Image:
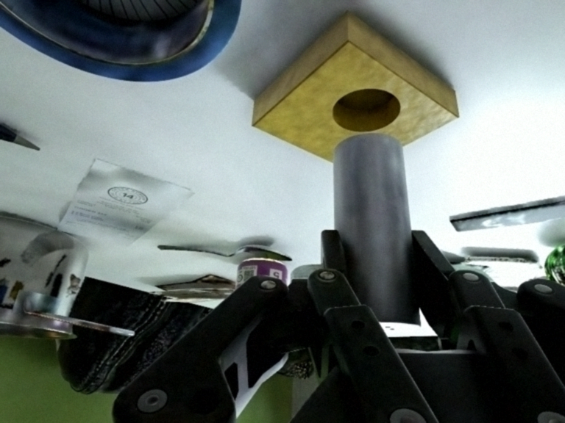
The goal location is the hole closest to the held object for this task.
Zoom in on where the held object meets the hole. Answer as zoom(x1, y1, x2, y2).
zoom(140, 40, 480, 380)
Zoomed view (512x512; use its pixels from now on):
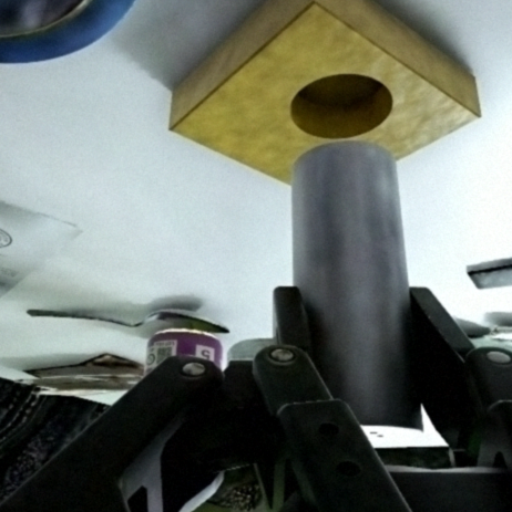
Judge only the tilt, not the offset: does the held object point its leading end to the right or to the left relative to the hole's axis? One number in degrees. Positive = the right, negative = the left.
-1
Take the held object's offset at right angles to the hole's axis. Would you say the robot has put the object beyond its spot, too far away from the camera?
No
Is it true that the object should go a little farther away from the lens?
Yes
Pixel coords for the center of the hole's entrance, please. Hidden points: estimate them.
[340, 108]
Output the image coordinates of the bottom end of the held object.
[342, 170]
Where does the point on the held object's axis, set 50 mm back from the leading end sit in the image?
[352, 327]
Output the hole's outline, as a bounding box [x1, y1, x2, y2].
[289, 74, 392, 138]
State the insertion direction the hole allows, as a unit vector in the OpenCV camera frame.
[0.05, -0.91, 0.41]
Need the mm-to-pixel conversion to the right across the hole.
3.1
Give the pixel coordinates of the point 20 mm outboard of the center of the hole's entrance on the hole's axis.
[342, 159]
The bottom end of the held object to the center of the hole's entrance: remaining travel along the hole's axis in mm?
28.4 mm
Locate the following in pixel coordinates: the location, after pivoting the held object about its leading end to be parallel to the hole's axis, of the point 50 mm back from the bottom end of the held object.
[349, 327]
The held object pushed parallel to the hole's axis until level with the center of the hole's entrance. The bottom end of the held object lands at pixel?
[339, 96]
